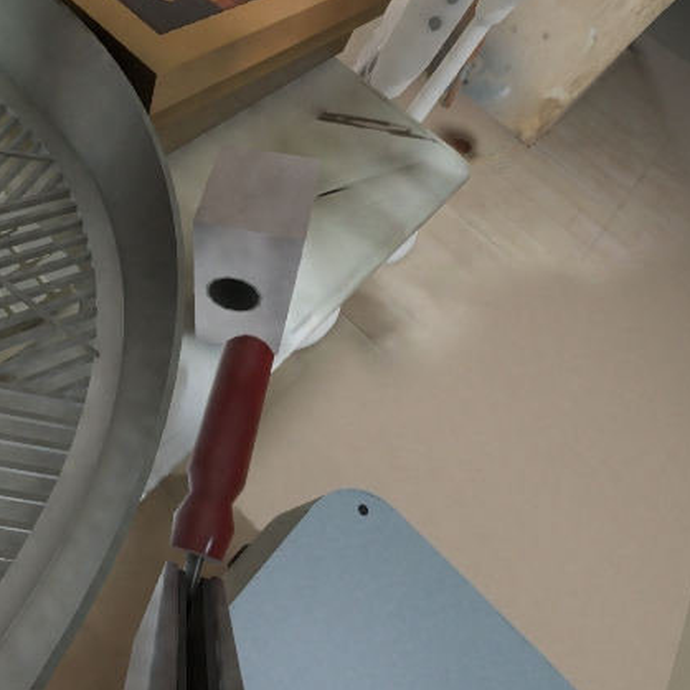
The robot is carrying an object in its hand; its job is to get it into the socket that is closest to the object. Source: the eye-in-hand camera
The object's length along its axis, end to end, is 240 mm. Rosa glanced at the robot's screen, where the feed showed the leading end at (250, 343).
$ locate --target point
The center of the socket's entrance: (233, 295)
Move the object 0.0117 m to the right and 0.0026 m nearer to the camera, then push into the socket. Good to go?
No. That move goes the wrong way. Swing the object's back end 2° nearer to the camera, pivoting on its leading end. Move the object 0.0117 m to the left and 0.0026 m nearer to the camera. Then guide it straight in.

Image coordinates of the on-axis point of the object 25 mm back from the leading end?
(236, 400)

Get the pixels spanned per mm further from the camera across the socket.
1.4

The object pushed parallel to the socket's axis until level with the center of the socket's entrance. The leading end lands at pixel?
(259, 305)

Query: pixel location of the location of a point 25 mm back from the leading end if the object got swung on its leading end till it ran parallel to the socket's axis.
(237, 399)

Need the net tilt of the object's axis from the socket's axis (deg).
2
